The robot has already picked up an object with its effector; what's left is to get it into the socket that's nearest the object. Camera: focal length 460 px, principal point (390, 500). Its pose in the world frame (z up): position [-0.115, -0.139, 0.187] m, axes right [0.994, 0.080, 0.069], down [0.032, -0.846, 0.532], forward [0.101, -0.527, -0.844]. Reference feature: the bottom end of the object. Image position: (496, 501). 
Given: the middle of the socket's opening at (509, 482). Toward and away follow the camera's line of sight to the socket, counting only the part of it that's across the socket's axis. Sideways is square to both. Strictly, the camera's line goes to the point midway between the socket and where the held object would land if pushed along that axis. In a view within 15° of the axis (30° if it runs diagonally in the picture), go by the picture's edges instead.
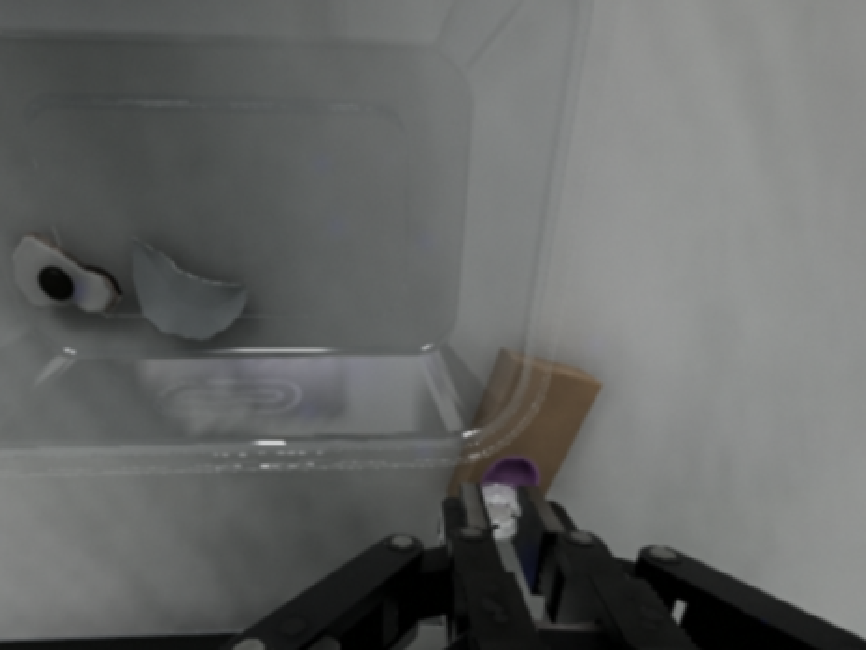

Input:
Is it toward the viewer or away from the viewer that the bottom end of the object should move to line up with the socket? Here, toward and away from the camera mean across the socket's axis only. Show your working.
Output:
Leading end at (496, 501), socket at (509, 482)
Gap along the axis ≈ 15.6 mm
Pushed straight in, it lands at (486, 480)
Its miss has a component of 13.2 px toward the viewer
Scale that way ≈ 2.11 px/mm
Offset = 13.2 / 2.11 = 6.3 mm
Answer: Away
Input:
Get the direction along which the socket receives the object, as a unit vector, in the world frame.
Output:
[0.00, 0.00, -1.00]
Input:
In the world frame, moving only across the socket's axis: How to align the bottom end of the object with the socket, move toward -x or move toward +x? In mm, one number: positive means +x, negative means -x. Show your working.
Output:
Move to the right ≈ 7.6 mm, along [0.82, 0.58, 0.00]
Move away from the viewer ≈ 6.3 mm, along [0.58, -0.82, 0.00]
x: 7.6 × 0.82 + 6.3 × 0.58 = 9.9 mm
Answer: 9.9
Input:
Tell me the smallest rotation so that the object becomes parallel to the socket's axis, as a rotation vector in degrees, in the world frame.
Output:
[-4, 12, 0]
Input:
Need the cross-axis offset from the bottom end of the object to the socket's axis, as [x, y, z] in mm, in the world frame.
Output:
[9.9, -0.7, 0.0]
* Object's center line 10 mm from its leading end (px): (497, 518)
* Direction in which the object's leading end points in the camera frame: [0.14, -0.58, 0.80]
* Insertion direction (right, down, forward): [-0.07, -0.53, 0.84]
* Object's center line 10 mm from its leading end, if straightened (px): (504, 517)
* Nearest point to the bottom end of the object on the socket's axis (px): (522, 504)
